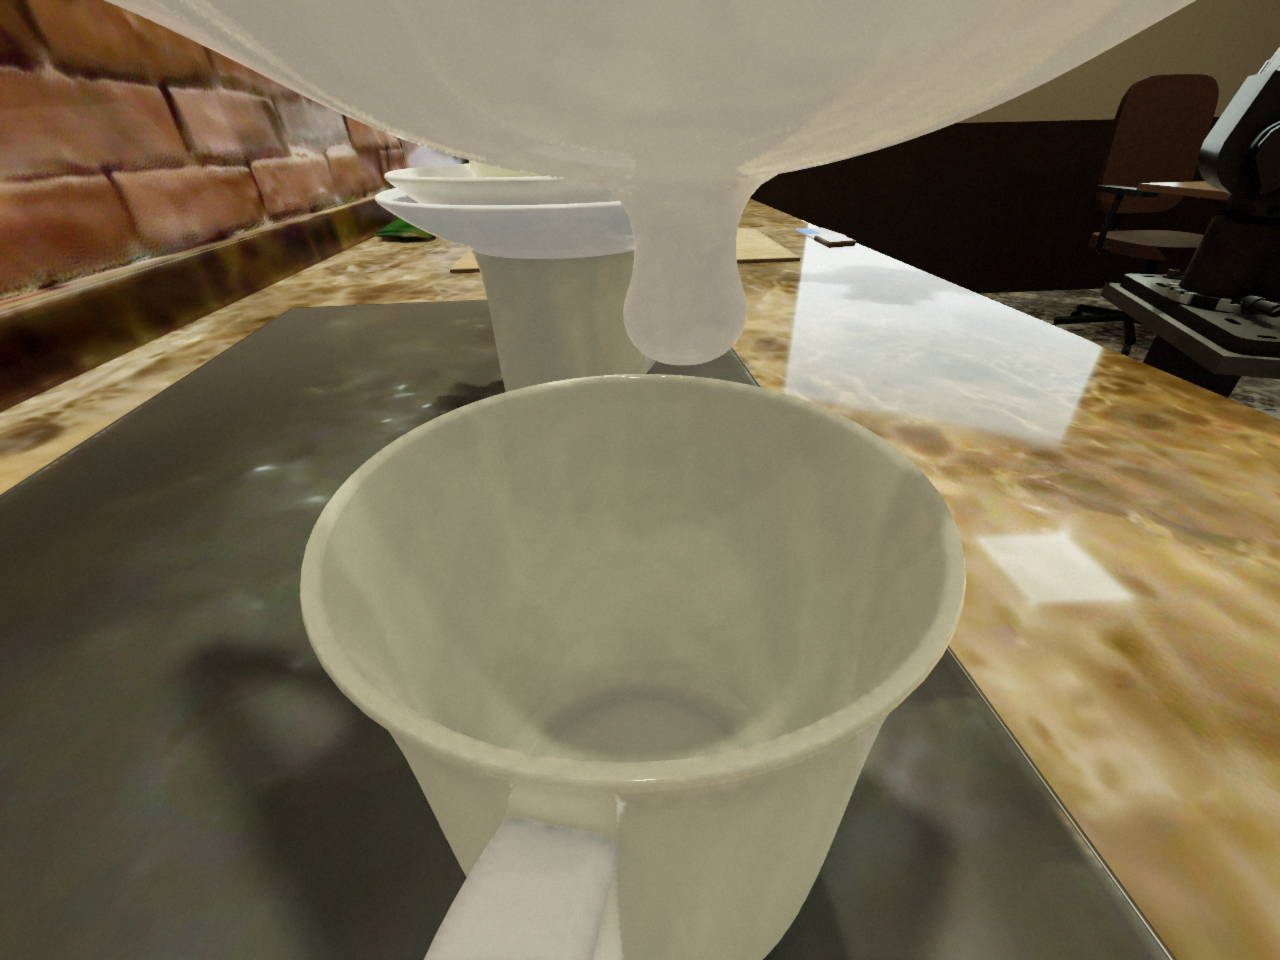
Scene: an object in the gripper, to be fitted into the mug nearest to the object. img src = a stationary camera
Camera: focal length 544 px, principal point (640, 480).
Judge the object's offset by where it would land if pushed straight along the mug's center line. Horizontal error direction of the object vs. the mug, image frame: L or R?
R
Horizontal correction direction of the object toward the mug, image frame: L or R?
L
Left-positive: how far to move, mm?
7 mm
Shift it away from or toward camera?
Away
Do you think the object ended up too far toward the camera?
Yes
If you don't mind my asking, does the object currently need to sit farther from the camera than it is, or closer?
farther
